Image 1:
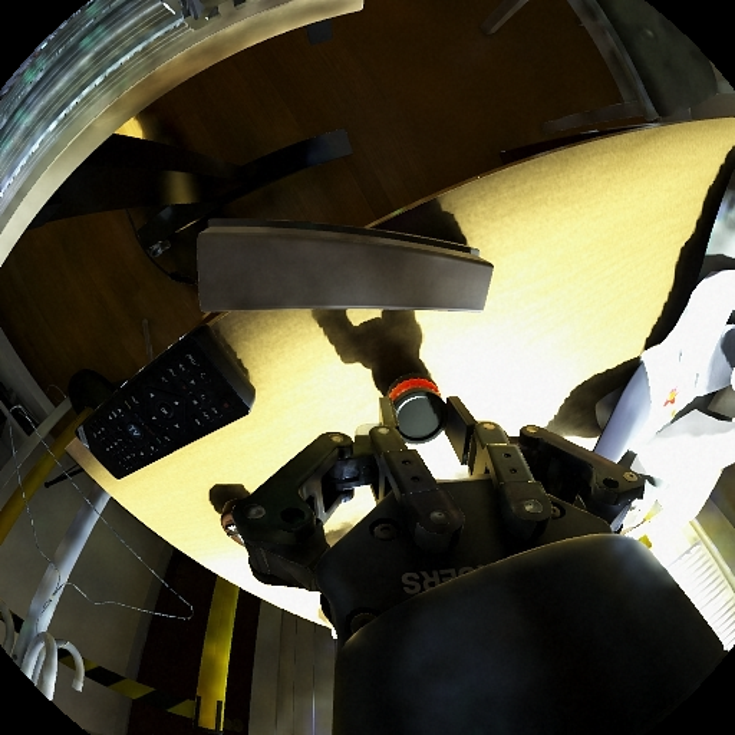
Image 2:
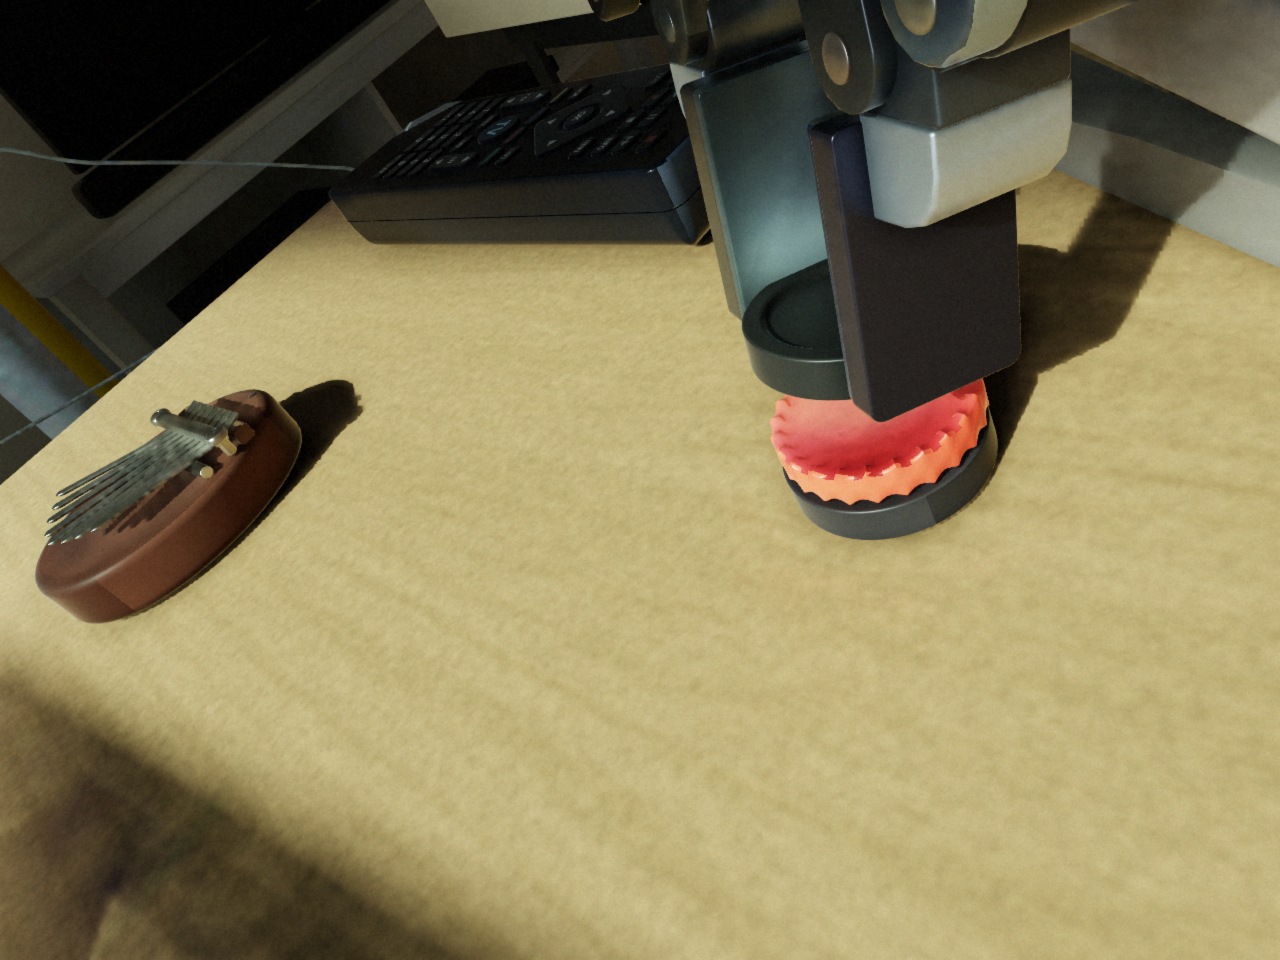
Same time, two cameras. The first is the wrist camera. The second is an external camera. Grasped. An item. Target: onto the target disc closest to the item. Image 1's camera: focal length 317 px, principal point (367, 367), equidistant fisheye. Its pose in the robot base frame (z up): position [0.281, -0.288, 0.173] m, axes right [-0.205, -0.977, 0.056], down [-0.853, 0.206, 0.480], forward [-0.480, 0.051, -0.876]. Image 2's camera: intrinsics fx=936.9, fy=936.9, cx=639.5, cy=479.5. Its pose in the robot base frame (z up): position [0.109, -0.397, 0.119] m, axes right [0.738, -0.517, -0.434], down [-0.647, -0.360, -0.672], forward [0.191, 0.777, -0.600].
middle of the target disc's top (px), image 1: (415, 407)
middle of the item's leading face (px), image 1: (417, 414)
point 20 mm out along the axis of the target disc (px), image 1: (422, 429)
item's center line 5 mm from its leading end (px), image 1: (419, 418)
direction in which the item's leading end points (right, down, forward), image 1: [-0.03, -0.30, 0.95]
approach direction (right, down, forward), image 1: [-0.06, -0.48, 0.88]
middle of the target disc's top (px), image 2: (869, 397)
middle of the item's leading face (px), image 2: (859, 339)
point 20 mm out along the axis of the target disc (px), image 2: (827, 291)
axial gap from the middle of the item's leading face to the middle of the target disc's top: 9.4 mm
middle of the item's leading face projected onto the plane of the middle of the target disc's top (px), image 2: (877, 386)
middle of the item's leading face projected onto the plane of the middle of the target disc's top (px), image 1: (414, 404)

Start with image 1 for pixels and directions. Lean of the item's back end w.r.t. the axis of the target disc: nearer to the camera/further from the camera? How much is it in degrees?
nearer, 11 degrees

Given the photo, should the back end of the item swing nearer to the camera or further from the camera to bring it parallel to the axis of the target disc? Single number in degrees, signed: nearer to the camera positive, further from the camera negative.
-11

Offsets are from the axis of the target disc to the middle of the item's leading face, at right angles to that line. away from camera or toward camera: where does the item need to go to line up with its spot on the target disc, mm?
away from camera, 2.4 mm

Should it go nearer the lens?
No

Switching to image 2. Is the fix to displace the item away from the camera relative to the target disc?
No

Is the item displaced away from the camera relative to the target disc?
Yes

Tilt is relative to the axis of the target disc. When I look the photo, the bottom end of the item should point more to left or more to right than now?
right
